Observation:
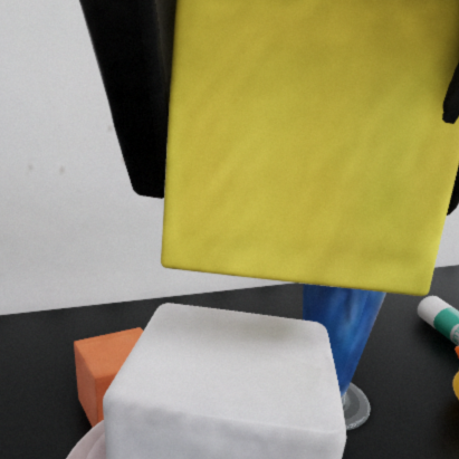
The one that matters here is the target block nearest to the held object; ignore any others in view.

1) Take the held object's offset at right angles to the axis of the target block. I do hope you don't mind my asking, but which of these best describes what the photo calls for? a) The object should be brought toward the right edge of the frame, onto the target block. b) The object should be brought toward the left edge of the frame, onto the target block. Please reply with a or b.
b
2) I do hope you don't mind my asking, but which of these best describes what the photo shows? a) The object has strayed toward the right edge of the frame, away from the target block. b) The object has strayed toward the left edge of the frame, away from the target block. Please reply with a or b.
a
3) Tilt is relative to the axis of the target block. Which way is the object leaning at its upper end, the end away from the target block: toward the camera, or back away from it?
Back away from it
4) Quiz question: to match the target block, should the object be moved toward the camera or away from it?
Toward it
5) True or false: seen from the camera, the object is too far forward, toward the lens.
False
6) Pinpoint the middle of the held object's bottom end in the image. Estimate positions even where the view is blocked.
(285, 263)
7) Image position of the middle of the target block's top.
(233, 349)
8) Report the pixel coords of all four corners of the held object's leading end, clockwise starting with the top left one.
(158, 268), (197, 241), (368, 260), (433, 301)
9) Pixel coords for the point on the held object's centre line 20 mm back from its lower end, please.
(303, 134)
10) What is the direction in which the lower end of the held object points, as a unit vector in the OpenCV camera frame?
[-0.10, 0.96, 0.25]
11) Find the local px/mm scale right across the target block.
6.2
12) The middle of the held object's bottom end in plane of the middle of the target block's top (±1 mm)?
No
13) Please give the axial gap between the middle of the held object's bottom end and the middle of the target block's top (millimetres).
13
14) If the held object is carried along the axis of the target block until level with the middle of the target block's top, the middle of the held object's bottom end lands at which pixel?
(276, 332)
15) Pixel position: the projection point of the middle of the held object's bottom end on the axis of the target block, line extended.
(240, 275)
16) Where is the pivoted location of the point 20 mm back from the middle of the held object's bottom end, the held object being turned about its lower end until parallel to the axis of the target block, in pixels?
(303, 133)
